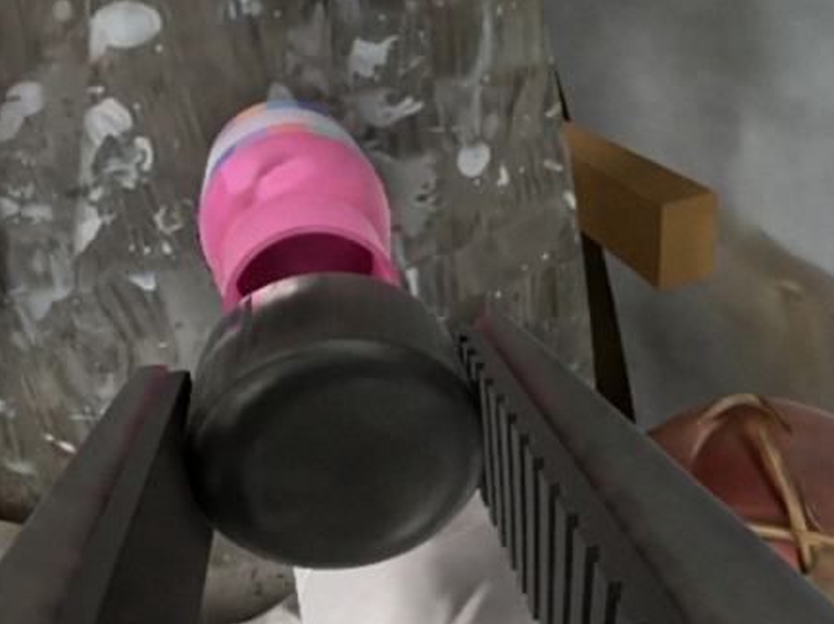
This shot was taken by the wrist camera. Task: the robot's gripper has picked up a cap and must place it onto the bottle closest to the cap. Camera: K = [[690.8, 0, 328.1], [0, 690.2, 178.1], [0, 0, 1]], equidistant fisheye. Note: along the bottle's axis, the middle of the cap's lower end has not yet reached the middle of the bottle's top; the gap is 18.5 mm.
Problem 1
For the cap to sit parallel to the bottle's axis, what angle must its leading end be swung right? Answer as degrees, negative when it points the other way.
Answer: -3

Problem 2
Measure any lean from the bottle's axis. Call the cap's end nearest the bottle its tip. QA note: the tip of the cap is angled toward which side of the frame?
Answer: Right

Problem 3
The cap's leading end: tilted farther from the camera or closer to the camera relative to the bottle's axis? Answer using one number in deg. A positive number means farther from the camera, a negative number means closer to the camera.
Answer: 0

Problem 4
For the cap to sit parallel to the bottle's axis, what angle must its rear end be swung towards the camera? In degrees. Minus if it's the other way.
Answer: 0

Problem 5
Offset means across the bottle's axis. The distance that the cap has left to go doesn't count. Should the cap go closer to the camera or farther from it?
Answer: Closer

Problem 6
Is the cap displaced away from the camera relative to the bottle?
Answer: Yes

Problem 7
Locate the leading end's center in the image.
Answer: [327, 391]

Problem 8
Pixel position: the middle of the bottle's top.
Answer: [313, 309]

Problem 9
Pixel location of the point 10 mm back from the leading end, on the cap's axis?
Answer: [333, 436]

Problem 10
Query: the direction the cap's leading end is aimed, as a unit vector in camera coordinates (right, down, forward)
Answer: [-0.07, -0.28, 0.96]

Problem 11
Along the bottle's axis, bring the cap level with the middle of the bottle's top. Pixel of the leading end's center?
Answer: [313, 326]
